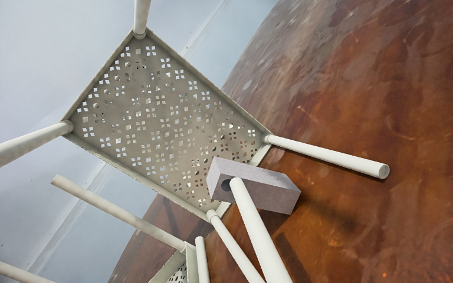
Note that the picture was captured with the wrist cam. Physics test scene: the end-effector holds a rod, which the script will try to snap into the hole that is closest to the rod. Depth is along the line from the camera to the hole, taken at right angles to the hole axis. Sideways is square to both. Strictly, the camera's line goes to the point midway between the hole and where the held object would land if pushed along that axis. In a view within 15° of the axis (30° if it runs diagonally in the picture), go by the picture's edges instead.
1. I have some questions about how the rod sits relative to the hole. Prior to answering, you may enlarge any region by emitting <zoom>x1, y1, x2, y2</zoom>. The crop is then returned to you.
<zoom>200, 140, 300, 240</zoom>
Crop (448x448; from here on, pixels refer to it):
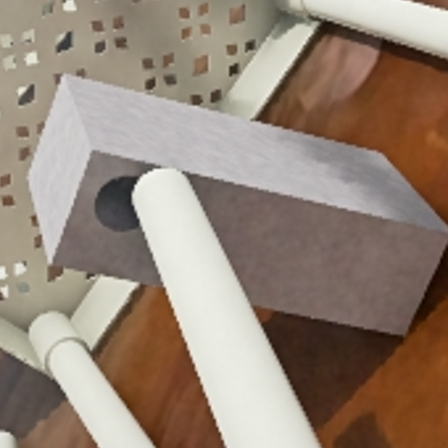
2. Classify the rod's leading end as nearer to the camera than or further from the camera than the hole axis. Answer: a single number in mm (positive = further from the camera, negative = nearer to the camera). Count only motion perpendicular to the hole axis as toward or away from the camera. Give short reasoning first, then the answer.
Leading end at (162, 194), hole at (125, 203)
Gap along the axis ≈ 6.7 mm
Pushed straight in, it lands at (156, 182)
Its miss has a component of 6.8 px nearer to the camera
Scale that way ≈ 3.27 px/mm
Offset = 6.8 / 3.27 = 2.1 mm
Answer: -2.1
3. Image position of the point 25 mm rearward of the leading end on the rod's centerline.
(183, 243)
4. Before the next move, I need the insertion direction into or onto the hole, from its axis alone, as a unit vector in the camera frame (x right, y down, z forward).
[-0.19, -0.33, 0.93]
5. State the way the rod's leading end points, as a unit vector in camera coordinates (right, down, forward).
[-0.17, -0.32, 0.93]
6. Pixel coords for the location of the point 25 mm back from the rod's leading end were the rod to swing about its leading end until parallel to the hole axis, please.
(185, 244)
